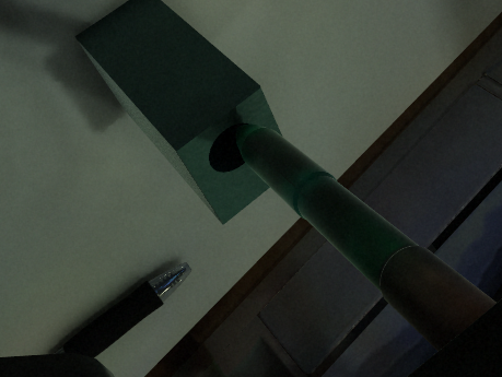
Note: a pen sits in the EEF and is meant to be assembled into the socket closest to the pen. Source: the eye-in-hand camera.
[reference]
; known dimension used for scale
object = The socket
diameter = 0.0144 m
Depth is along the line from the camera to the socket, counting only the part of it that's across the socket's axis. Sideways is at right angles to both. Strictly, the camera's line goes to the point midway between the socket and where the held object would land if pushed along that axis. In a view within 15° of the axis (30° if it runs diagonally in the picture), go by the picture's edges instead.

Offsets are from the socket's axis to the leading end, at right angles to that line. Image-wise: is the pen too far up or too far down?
Too far up
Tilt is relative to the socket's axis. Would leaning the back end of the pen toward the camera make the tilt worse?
Yes
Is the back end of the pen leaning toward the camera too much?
Yes
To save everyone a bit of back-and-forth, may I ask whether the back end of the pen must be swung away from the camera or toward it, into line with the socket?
Away
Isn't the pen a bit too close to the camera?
Yes
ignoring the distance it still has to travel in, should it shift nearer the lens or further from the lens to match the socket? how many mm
further from the lens, 4.2 mm
